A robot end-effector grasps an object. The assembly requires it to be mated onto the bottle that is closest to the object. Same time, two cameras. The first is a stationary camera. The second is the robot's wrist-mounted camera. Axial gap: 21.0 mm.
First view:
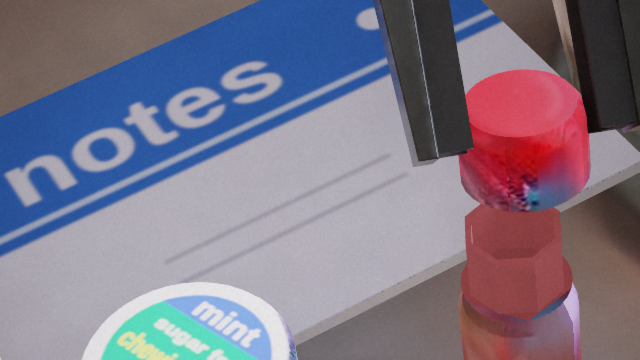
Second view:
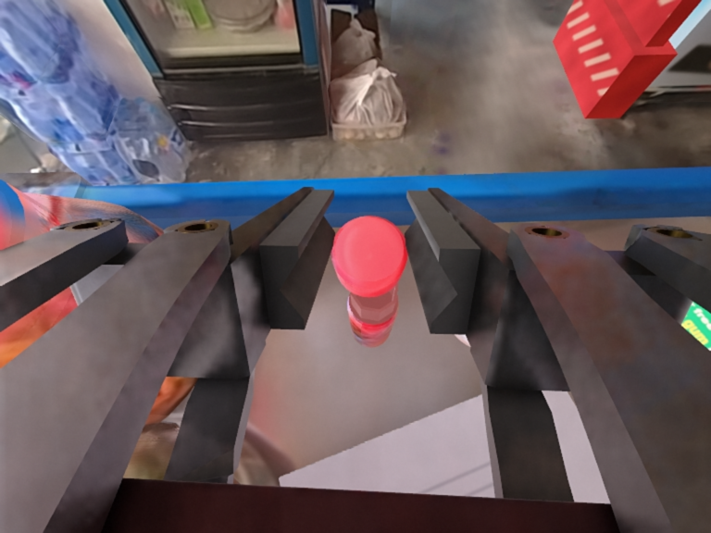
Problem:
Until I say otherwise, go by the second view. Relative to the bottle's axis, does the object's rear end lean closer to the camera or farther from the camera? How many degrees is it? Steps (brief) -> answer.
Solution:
If it were straight, the object would be seen about 24° from end-on
It's seen about 17° from end-on
Its rear end leans 24 - 17 = 7° closer to the camera, so its leading end points farther from the camera
So: Closer, 7°
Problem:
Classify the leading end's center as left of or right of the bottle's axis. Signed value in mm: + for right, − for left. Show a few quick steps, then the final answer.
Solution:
Leading end at (369,263), bottle at (374,288)
Gap along the axis ≈ 21.0 mm
Pushed straight on, it lands at (368,281)
Its miss has a component of 6.9 px left
Scale that way ≈ 2.07 px/mm
Offset = 6.9 / 2.07 = 3.3 mm
So: -3.3
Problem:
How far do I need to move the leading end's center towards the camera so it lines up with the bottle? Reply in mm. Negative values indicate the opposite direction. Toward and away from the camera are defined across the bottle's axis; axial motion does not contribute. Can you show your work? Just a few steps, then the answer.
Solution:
The second view: leading end at (369,263), bottle at (374,288)
The first view: leading end at (525,172), bottle at (512,227)
Let g be the gap along the axis, d the offset away from the second view's camera, and s the offset to the right in the second view
s ≈ -3.4 mm
In the second view it looks 10.3 mm out along the axis: 0.33 g + 0.94 d + 0.03 s = 10.3
In the first view it looks 12.0 mm out along the axis: 0.69 g - 0.72 d - 0.07 s = 12.0
Solving: g = 20.9 mm, d = 3.7 mm
So: +3.7
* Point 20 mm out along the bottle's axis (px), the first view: (508,166)
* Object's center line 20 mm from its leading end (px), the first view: (519,100)
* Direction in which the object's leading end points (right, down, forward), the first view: [0.12, 0.78, 0.61]
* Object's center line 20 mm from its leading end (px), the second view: (369,247)
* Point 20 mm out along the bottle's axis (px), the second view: (376,273)
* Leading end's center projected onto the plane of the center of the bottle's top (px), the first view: (529,237)
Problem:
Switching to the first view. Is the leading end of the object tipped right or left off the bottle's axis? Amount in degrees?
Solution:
Right, 1°
